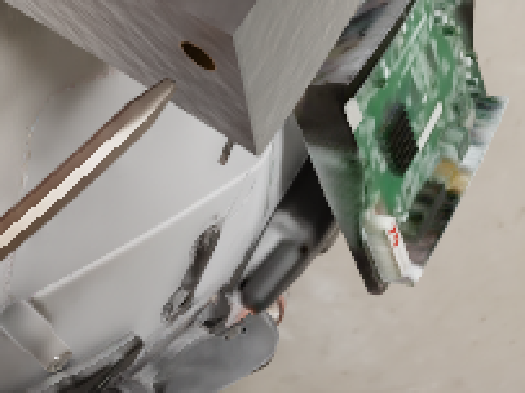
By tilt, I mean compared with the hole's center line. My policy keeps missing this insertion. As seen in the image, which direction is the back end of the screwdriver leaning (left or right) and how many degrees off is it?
Left, 8 degrees

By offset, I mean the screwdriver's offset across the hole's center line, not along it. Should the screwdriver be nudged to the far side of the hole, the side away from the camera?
No

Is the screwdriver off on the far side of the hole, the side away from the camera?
Yes
